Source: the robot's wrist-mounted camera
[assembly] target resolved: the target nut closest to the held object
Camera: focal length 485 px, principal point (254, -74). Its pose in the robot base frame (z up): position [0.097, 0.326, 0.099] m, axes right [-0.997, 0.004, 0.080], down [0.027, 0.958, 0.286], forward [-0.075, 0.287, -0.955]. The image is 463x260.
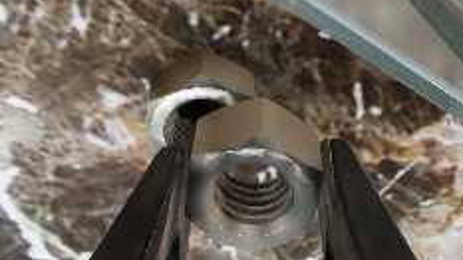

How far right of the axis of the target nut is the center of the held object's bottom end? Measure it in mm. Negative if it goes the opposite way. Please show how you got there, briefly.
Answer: Leading end at (253, 149), target nut at (202, 131)
Gap along the axis ≈ 8.1 mm
Pushed straight on, it lands at (250, 122)
Its miss has a component of 48.8 px right
Scale that way ≈ 4.61 px/mm
Offset = 48.8 / 4.61 = 10.6 mm
Final answer: 10.6

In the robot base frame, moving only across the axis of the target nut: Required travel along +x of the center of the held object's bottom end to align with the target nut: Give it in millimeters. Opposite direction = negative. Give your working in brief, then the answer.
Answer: Move right ≈ -10.6 mm, along [-1.00, -0.01, 0.00]
Move farther from the camera ≈ 1.4 mm, along [-0.01, 1.00, 0.00]
x: -10.6 × -1.0 + 1.4 × -0.01 = 10.6 mm
Final answer: 10.6

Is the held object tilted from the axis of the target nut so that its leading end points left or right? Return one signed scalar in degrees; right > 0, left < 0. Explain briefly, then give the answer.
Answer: Leading end at (253, 149)
10 mm back along its center line: (252, 189)
If it were straight, that would be at (257, 189)
The difference has a component of 5.3 px left
At about 5.48 px/mm, that's 5.3 / 5.48 = 1.0 mm
Its rear end leans asin(1.0 / 10) = 6° that way, so its leading end points right
Final answer: 6

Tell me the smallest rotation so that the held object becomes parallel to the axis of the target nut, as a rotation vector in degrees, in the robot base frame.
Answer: [1, -6, 0]

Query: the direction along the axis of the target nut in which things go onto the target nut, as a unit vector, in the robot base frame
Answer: [0.00, 0.00, -1.00]

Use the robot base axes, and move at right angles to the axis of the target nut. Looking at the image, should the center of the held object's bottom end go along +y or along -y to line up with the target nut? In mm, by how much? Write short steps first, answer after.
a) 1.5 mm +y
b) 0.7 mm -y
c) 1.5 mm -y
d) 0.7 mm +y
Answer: Move right ≈ -10.6 mm, along [-1.00, -0.01, 0.00]
Move farther from the camera ≈ 1.4 mm, along [-0.01, 1.00, 0.00]
y: -10.6 × -0.01 + 1.4 × 1.0 = 1.5 mm
Final answer: a

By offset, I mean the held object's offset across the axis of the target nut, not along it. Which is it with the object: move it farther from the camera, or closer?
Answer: Move it farther from the camera, 1.4 mm.

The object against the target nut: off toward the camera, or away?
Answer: toward the camera

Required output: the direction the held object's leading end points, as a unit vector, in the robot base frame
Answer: [-0.10, -0.01, -1.00]

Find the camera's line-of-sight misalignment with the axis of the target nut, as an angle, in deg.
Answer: 39

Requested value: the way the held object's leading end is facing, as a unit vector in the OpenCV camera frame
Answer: [0.02, -0.30, 0.95]

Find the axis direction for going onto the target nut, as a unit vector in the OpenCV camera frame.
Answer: [-0.08, -0.29, 0.96]

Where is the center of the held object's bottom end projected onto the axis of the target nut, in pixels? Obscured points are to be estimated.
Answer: (201, 158)
